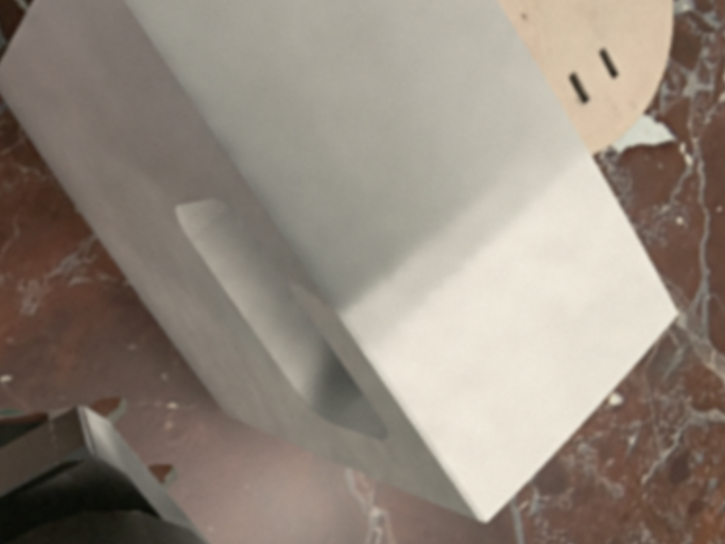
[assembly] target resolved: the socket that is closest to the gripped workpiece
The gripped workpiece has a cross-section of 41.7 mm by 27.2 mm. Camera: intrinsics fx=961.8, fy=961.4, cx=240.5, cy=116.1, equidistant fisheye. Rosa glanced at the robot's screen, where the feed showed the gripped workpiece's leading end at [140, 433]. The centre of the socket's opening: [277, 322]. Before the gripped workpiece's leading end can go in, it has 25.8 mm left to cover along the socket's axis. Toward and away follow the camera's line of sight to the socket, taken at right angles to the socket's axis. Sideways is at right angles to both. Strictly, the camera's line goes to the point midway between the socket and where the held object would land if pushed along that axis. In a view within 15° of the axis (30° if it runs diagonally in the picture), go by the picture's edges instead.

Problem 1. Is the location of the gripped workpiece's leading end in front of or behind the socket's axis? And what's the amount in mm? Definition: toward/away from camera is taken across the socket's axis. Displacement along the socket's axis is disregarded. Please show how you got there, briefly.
Leading end at [140, 433], socket at [277, 322]
Gap along the axis ≈ 25.8 mm
Pushed straight in, it lands at [282, 320]
Its miss has a component of 5.0 px toward the viewer
Scale that way ≈ 1.86 px/mm
Offset = 5.0 / 1.86 = 2.7 mm
=> in front, 2.7 mm
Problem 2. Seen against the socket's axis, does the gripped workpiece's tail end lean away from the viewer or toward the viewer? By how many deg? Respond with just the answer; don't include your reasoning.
toward, 23°
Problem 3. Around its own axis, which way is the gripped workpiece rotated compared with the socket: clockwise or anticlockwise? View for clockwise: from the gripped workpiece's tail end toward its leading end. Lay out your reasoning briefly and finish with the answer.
Across its leading end, its midline runs from [112, 395] to [168, 469]
Matched to the socket, that would run from [107, 396] to [173, 469]
So it's rolled about 10° clockwise
=> clockwise
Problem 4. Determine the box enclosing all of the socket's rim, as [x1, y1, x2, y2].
[167, 196, 401, 447]
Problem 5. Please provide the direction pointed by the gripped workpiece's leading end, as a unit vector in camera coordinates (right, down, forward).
[0.49, -0.49, 0.72]
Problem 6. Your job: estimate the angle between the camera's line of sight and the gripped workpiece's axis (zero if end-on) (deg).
62°
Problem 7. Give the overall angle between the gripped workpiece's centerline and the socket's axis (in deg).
26°
